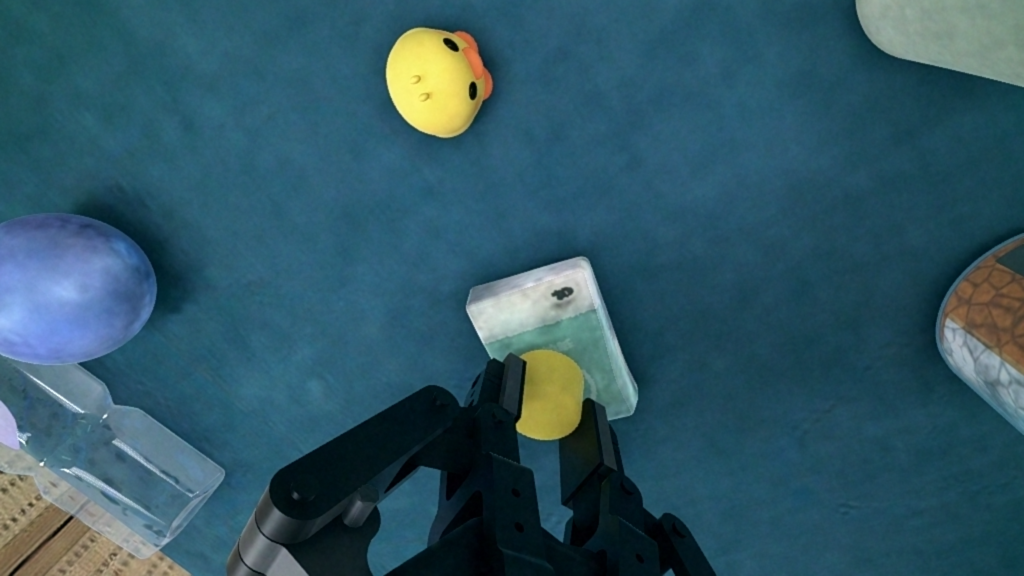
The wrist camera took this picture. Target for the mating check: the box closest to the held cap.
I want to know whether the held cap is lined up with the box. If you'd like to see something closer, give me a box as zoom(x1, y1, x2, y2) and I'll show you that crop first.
zoom(360, 210, 700, 550)
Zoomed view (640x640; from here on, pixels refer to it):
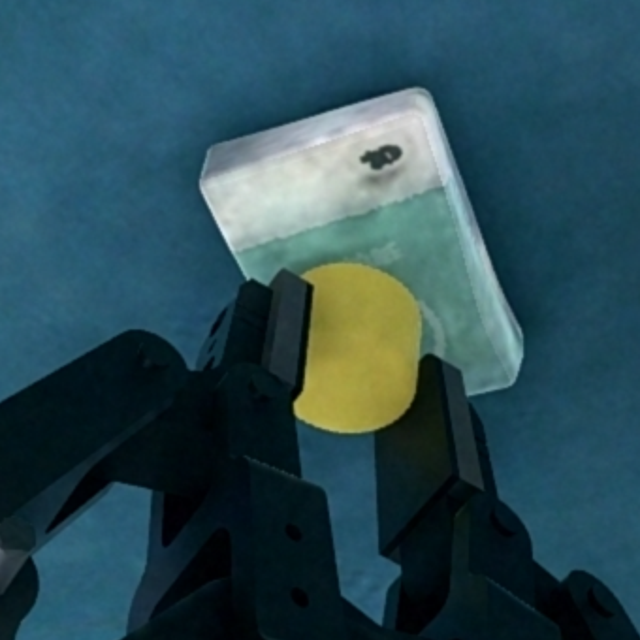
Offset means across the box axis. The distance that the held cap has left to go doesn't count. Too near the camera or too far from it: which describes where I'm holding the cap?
Too far from it.
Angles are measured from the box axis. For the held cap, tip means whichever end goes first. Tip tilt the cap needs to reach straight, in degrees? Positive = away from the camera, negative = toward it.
+5°
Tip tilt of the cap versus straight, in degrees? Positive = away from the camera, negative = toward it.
-5°
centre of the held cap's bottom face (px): (351, 316)
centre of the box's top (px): (364, 288)
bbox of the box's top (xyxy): [195, 112, 522, 431]
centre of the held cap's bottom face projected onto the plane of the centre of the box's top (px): (353, 299)
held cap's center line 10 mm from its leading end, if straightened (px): (347, 346)
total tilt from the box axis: 6°
